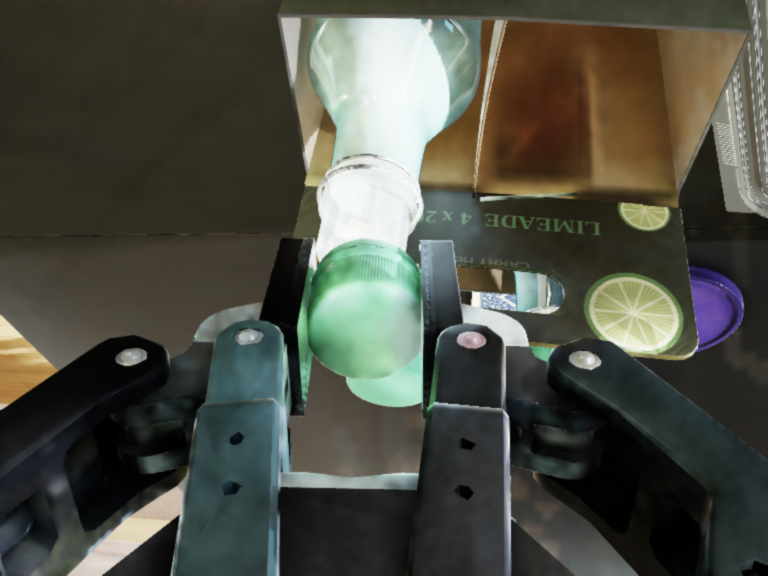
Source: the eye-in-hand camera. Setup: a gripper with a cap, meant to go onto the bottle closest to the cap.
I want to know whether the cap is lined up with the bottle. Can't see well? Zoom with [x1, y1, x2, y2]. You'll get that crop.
[230, 160, 430, 360]
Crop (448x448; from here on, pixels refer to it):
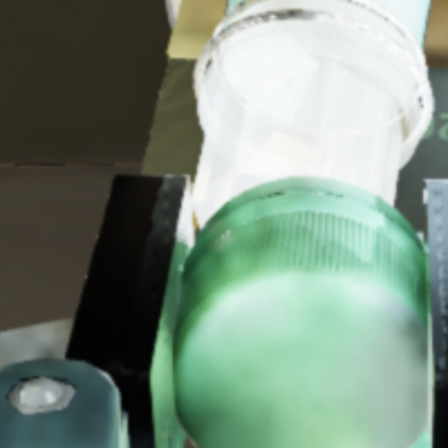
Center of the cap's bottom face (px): (308, 284)
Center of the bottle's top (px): (290, 226)
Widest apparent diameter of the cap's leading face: 245 px
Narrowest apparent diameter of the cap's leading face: 209 px
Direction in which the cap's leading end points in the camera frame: [0.02, -0.52, 0.86]
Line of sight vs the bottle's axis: 53.8°
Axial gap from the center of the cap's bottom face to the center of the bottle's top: 6.6 mm
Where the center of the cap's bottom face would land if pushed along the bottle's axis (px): (317, 231)
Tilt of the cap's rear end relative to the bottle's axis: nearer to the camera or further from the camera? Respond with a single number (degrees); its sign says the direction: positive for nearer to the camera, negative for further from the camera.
24.5
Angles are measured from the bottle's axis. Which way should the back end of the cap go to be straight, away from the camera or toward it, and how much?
Away from the camera, 24.5 degrees.
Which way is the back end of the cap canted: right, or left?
It's canted right.
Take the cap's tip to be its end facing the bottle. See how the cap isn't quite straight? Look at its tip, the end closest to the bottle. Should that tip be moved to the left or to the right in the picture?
Right
